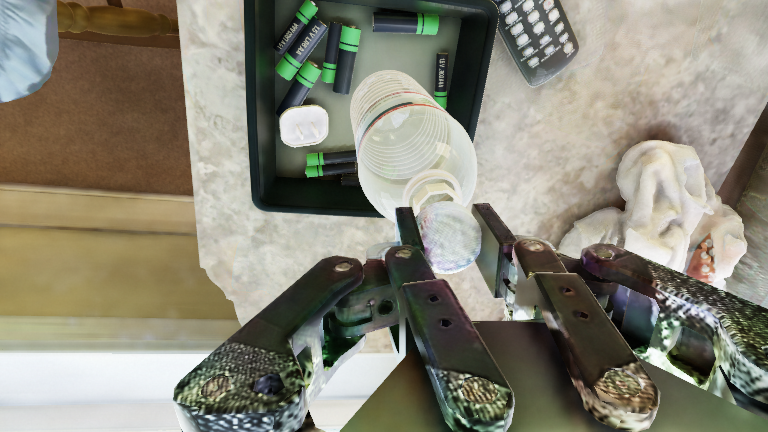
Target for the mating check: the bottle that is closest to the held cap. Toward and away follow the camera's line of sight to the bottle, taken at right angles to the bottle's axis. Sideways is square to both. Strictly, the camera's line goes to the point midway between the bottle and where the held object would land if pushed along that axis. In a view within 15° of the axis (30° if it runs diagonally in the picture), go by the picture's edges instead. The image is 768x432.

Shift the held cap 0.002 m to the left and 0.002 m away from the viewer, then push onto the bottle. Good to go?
Not yet. That move goes the wrong way. Tilt the held cap's tail end 9° away from the viewer, pivoting on its leading end. Move the held cap 0.002 m to the right and 0.002 m away from the viewer. Then slide it straight on.
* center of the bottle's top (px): (439, 211)
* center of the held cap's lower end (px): (443, 233)
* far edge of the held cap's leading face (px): (456, 260)
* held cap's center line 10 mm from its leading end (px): (448, 243)
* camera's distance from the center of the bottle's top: 18.2 cm
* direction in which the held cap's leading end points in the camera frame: [-0.06, -0.33, 0.94]
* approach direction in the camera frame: [-0.11, -0.47, 0.87]
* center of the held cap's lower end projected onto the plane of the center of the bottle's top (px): (432, 209)
